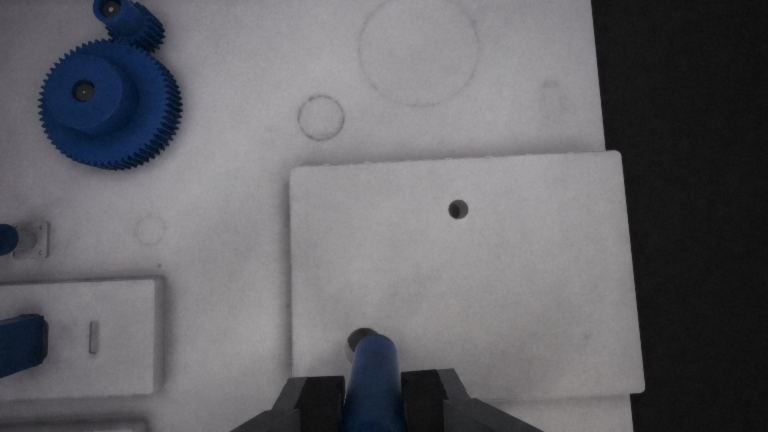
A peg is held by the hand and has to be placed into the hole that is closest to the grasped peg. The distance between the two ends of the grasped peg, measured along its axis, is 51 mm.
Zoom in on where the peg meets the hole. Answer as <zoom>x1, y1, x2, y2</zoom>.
<zoom>300, 252, 480, 432</zoom>
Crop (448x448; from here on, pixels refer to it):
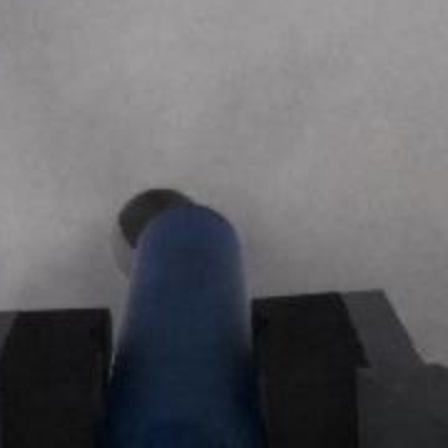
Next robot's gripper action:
Swing the peg's tail end 4° toward the camera, pivoting on its leading end. Move the peg 5.0 mm left and 4.5 mm away from the camera. Then guide it straight in.
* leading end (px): (189, 255)
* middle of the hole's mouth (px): (160, 239)
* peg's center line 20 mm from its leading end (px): (186, 325)
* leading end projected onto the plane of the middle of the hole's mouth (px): (192, 216)
